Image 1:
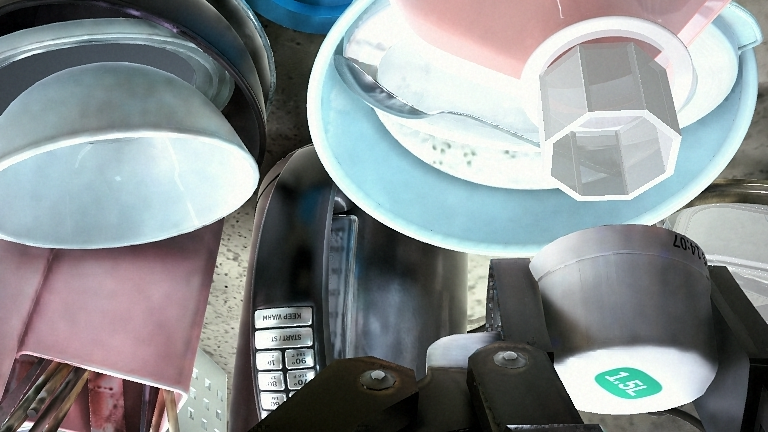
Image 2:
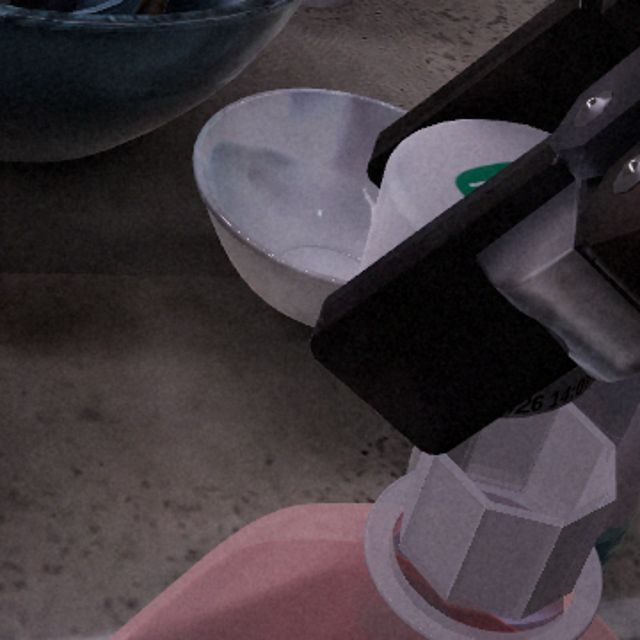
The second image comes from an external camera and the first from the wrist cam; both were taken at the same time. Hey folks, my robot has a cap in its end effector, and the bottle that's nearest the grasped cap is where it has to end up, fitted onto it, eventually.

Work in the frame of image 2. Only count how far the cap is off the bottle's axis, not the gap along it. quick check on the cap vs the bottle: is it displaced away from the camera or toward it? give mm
toward the camera, 2.6 mm
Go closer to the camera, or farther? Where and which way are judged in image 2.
Farther.
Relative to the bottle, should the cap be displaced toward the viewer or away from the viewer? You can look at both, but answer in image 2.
Away from the viewer
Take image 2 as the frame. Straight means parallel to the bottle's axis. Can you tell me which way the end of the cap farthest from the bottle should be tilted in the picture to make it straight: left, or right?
Right
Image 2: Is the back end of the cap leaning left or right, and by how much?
Left, 6°
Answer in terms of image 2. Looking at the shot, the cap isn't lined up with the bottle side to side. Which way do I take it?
Right
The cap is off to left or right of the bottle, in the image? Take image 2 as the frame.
Left
